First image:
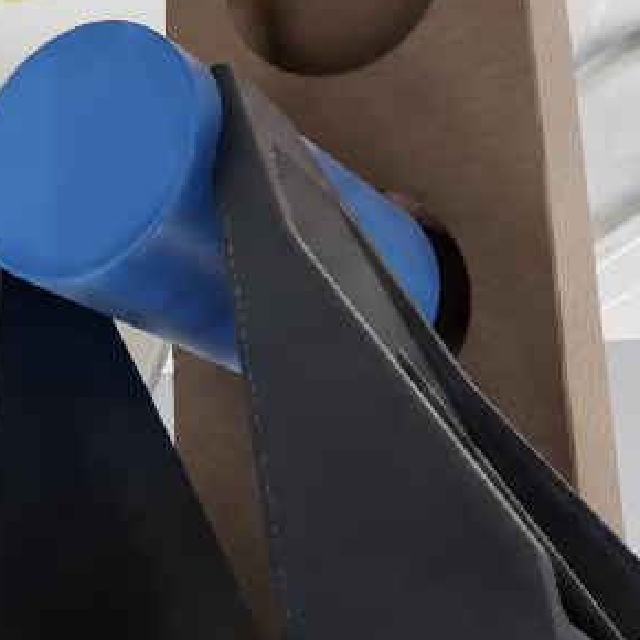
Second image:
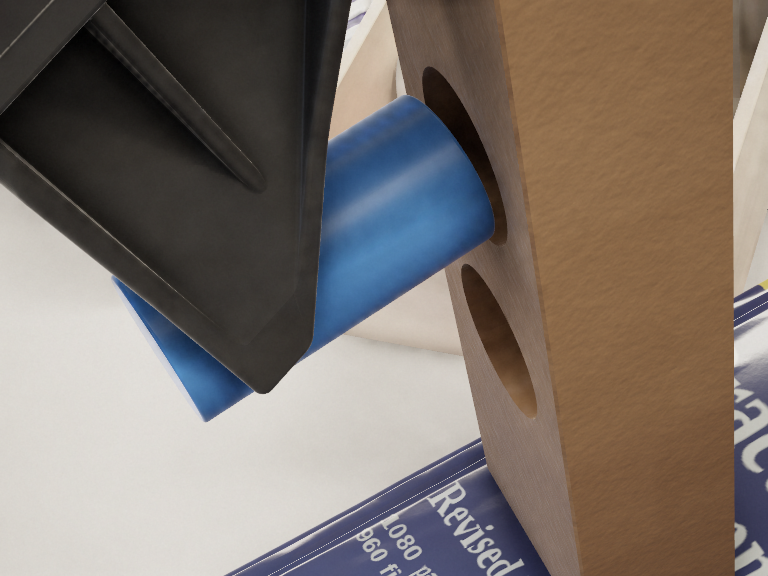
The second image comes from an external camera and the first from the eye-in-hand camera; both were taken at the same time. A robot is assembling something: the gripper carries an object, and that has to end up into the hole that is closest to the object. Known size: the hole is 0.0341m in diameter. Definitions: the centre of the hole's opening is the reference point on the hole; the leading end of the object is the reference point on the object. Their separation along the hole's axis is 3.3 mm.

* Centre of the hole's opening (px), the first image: [350, 306]
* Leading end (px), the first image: [342, 299]
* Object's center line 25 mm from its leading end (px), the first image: [248, 245]
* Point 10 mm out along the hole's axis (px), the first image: [327, 289]
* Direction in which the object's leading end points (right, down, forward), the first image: [0.47, 0.31, 0.83]
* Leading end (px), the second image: [447, 166]
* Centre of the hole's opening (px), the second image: [463, 157]
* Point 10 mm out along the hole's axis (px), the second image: [412, 179]
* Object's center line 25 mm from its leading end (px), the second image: [328, 241]
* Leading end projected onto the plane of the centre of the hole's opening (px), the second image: [464, 158]
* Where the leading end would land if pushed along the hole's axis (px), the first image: [350, 304]

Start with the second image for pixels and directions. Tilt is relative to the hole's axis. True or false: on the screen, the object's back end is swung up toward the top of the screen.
False

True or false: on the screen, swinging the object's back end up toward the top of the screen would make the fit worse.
False

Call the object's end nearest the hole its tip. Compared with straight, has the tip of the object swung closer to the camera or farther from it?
farther

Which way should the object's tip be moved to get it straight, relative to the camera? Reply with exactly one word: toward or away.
toward

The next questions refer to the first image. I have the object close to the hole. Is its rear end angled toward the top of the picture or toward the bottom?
Top

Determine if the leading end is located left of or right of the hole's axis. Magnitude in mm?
0.1 mm left
